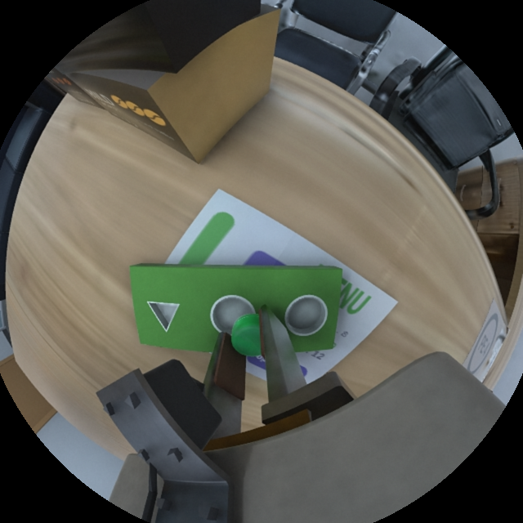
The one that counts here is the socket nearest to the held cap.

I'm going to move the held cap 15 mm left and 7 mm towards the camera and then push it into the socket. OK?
Not yet. Tilt the held cap's tail end 10° towards the camera, pivoting on its leading end. Then make that move, and push it straight in.
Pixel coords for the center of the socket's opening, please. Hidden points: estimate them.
(232, 317)
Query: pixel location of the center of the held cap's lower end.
(252, 329)
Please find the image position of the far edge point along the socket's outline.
(231, 334)
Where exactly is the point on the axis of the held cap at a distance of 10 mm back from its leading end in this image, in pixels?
(252, 337)
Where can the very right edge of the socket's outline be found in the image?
(253, 319)
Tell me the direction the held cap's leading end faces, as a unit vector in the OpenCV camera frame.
[-0.06, -0.28, 0.96]
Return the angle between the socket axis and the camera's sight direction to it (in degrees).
23
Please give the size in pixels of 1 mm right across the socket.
1.3
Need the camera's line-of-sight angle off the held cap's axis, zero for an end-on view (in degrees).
36
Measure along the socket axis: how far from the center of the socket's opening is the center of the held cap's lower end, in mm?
3 mm
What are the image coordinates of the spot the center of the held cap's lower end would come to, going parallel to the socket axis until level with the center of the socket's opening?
(252, 327)
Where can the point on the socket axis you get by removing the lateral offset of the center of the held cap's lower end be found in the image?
(232, 318)
